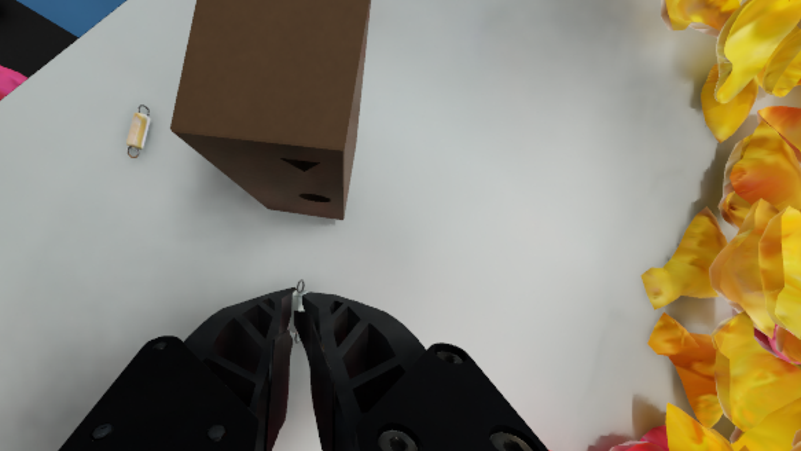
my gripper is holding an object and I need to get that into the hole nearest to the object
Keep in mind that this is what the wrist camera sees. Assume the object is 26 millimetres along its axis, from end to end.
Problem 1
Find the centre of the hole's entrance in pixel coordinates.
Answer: [314, 198]
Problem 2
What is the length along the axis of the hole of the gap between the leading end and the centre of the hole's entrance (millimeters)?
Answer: 30
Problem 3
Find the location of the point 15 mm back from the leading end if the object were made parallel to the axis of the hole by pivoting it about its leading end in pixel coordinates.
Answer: [294, 318]
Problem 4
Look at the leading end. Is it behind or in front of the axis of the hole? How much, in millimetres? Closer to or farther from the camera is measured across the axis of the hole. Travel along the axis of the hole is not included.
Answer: Unclear from this view: probably between 1 mm in front and 10 mm behind. I'd look again from closer, or from another side.
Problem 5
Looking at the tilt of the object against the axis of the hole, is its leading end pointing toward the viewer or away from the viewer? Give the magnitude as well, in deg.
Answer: 13° toward
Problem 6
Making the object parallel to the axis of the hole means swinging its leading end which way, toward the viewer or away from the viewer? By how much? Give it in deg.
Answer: 13° away
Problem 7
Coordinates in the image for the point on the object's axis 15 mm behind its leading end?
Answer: [299, 316]
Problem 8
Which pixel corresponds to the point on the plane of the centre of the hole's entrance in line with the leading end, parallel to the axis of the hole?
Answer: [314, 202]
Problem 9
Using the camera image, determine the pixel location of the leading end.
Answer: [300, 279]
